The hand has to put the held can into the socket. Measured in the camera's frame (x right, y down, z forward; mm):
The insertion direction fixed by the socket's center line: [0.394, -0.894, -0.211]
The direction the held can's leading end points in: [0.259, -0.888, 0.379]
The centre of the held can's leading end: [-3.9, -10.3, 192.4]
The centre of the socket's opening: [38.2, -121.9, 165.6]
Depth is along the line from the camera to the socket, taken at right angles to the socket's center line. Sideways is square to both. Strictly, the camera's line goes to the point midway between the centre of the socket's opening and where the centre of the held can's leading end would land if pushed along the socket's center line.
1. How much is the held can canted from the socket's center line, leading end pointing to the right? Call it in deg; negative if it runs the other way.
-5.1

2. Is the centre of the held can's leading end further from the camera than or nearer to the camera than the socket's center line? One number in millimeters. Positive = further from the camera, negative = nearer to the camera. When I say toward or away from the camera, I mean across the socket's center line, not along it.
1

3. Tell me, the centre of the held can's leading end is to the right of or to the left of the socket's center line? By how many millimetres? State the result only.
7 mm right

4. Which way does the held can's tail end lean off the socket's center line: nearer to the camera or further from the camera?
nearer
